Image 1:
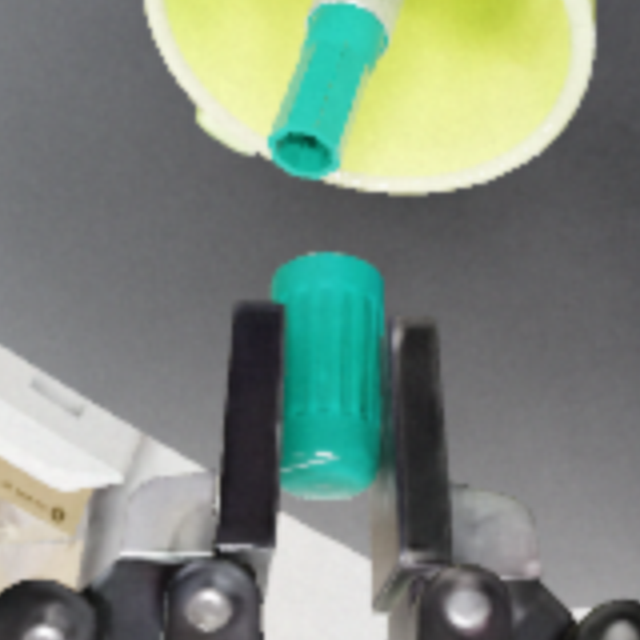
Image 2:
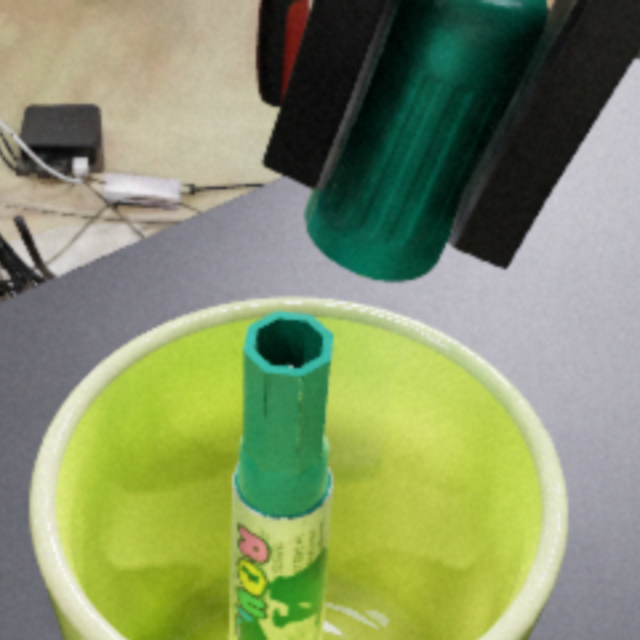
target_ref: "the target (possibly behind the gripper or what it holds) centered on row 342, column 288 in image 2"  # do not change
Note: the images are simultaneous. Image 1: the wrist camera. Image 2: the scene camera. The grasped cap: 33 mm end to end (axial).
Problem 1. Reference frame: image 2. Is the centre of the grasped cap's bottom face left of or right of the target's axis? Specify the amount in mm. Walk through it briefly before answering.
Leading end at (371,231), target at (288,342)
Gap along the axis ≈ 23.1 mm
Pushed straight on, it lands at (355,367)
Its miss has a component of 68.9 px right
Scale that way ≈ 7.24 px/mm
Offset = 68.9 / 7.24 = 9.5 mm
Answer: 9.5 mm right
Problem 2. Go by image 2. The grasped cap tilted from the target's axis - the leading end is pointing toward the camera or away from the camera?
away
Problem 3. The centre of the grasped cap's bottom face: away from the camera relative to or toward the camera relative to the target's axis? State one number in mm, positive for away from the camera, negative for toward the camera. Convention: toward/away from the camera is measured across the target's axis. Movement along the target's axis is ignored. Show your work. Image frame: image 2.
Image 2: leading end at (371,231), target at (288,342)
Image 1: leading end at (327,285), target at (303,153)
Let g be the gap along the axis, d the offset away from image 2's camera, and s the offset to the right in image 2
s ≈ 9.5 mm
In image 2 it looks 13.6 mm out along the axis: 0.71 g + 0.7 d - 0.03 s = 13.6
In image 1 it looks 17.7 mm out along the axis: 0.77 g - 0.6 d - 0.23 s = 17.7
Solving: g = 23.1 mm, d = -3.6 mm
Answer: -3.6
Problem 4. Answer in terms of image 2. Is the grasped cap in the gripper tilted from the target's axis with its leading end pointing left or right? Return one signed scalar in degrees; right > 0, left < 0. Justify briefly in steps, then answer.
Leading end at (371,231)
20 mm back along its center line: (433,88)
If it were straight, that would be at (389,78)
The difference has a component of 45.0 px right
At about 9.6 px/mm, that's 45.0 / 9.6 = 4.7 mm
Its tail end leans asin(4.7 / 20) = 14° that way, so its leading end points left
Answer: -14
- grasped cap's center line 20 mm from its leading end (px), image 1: (324,402)
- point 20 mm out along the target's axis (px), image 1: (269,246)
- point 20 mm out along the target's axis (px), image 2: (293,227)
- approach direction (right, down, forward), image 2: [-0.02, 0.62, 0.79]
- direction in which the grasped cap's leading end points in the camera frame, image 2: [-0.25, 0.56, 0.79]
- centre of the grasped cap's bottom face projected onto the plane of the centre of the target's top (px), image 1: (361,174)
